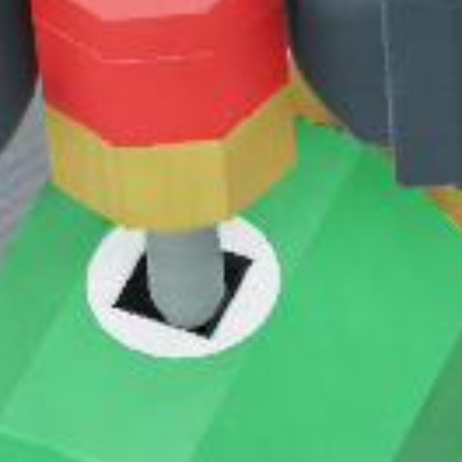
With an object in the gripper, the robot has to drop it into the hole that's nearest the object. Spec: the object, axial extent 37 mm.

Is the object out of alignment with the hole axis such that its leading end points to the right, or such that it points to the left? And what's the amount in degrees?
1° right

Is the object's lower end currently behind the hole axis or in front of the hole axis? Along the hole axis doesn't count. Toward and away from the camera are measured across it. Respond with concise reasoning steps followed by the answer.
Leading end at [189, 310], hole at [182, 281]
Gap along the axis ≈ 0.6 mm
Pushed straight in, it lands at [190, 315]
Its miss has a component of 35.3 px toward the viewer
Scale that way ≈ 11.82 px/mm
Offset = 35.3 / 11.82 = 3.0 mm
Final answer: In front

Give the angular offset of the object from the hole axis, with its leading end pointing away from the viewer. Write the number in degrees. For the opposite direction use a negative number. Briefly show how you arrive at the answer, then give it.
Leading end at [189, 310]
20 mm back along its center line: [168, 106]
If it were straight, that would be at [173, 125]
The difference has a component of 19.7 px away from the viewer
At about 11.96 px/mm, that's 19.7 / 11.96 = 1.6 mm
Its rear end leans asin(1.6 / 20) = 5° that way, so its leading end points toward the viewer
Final answer: -5

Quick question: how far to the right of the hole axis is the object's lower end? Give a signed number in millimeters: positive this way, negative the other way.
0.3
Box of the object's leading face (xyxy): [155, 284, 223, 335]
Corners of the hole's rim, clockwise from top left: [159, 229], [248, 259], [206, 332], [117, 302]
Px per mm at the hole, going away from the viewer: 11.8
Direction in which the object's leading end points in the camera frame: [0.08, 0.69, 0.72]
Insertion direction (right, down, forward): [0.06, 0.63, 0.78]
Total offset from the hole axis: 3.0 mm
